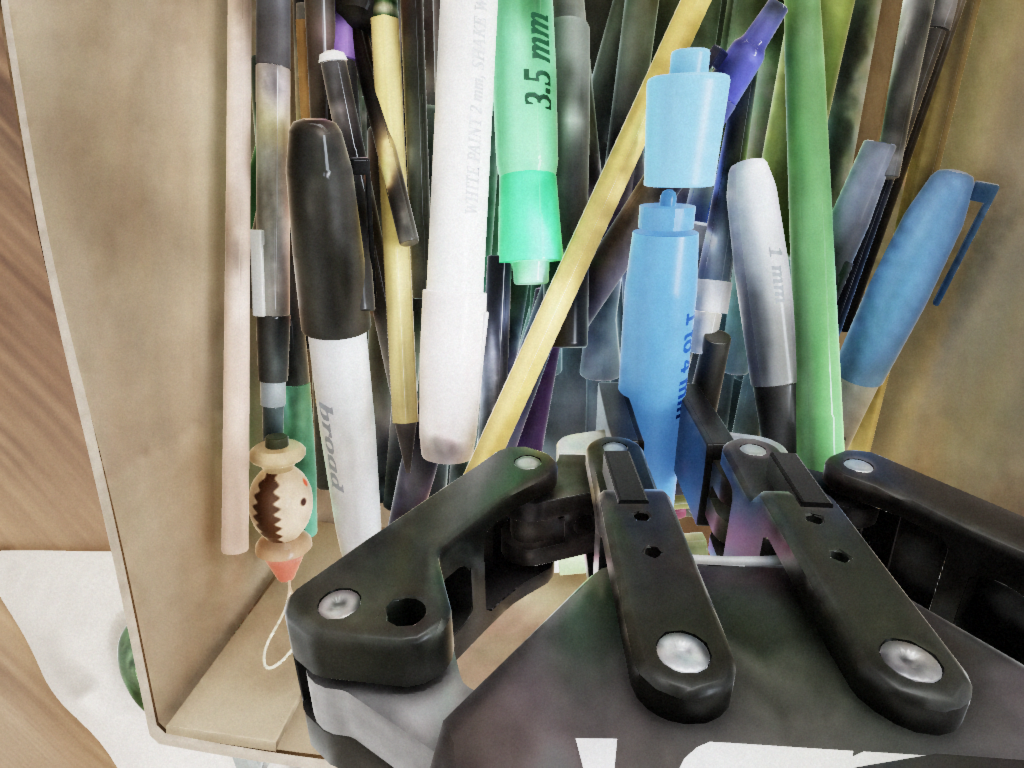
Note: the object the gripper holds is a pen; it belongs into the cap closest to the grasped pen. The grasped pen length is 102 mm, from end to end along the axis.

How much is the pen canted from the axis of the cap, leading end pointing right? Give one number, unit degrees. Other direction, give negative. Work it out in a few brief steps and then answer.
Leading end at (668, 189)
50 mm back along its center line: (652, 386)
If it were straight, that would be at (653, 387)
The difference has a component of 0.9 px left
At about 3.88 px/mm, that's 0.9 / 3.88 = 0.2 mm
Its tail end leans asin(0.2 / 50) = 0° that way
Answer: 0
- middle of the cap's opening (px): (678, 185)
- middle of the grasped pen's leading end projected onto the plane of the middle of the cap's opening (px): (669, 185)
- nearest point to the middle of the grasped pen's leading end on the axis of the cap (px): (678, 188)
